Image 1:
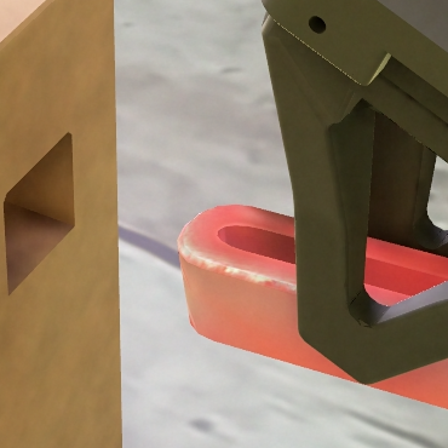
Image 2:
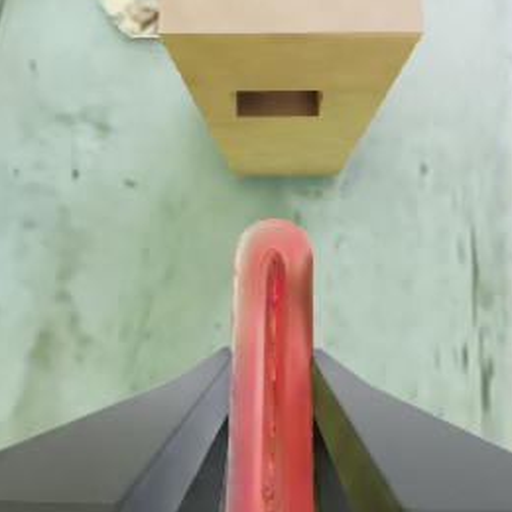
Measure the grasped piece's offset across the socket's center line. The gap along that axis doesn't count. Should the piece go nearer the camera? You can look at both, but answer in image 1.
No
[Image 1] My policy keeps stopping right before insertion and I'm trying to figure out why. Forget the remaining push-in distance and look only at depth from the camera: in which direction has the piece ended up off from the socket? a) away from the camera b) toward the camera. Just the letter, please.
b
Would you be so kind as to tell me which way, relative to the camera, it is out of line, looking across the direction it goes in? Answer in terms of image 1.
Toward the camera
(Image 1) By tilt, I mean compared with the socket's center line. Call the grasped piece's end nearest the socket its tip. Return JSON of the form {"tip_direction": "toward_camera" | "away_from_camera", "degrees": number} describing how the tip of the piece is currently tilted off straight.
{"tip_direction": "away_from_camera", "degrees": 5}
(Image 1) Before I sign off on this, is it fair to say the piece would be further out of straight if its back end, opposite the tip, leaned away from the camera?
No
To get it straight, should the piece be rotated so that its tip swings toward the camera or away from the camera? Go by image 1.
Toward the camera
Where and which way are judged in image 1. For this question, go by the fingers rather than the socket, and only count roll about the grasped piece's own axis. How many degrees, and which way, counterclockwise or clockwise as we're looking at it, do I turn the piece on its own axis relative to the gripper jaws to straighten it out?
4 degrees clockwise
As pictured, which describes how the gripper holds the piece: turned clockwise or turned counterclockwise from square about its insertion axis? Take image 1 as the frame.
It's held turned counterclockwise from square.
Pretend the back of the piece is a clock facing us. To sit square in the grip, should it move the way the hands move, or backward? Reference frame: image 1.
It should move the way the hands move, 4°.
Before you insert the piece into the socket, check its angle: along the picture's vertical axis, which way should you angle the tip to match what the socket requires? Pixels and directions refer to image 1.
Up
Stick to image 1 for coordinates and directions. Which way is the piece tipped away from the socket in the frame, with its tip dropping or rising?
dropping
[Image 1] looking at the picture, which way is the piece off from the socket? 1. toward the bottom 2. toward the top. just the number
2
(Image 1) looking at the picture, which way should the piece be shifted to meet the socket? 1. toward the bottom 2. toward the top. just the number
1
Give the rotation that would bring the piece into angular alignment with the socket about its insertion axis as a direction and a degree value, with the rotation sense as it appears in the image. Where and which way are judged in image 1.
clockwise 3 deg
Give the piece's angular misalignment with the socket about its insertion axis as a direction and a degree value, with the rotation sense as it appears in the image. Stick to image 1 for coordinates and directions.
anticlockwise 3 deg
